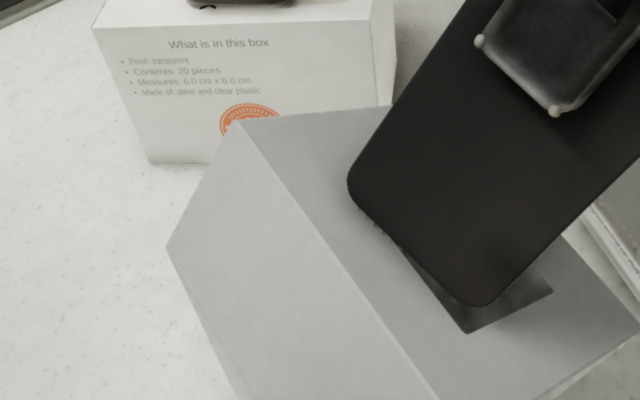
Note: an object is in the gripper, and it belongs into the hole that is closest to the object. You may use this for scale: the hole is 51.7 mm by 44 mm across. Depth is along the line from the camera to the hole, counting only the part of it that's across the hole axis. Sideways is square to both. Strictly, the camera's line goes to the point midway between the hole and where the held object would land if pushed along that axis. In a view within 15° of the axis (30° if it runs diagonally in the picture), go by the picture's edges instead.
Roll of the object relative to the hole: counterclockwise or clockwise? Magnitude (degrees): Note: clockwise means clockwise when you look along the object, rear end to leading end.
Counterclockwise, 14°
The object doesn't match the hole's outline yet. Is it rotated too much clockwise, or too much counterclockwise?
It's rotated too much counterclockwise.
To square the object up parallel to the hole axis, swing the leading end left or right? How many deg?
0°
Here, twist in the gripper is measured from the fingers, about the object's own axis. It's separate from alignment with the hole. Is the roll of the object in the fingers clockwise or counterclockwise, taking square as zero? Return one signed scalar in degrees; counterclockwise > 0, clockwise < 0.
6
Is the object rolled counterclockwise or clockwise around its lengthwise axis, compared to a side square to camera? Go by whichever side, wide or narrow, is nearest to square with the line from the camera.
Clockwise
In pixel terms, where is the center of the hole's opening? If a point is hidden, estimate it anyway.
[452, 236]
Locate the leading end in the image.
[438, 223]
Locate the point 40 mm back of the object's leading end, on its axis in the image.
[530, 115]
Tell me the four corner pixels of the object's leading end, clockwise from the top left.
[343, 195], [415, 151], [522, 249], [465, 312]
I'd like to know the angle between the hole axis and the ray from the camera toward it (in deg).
57°
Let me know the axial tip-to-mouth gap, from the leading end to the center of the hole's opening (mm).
2.2 mm
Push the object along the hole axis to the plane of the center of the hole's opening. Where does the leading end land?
[433, 229]
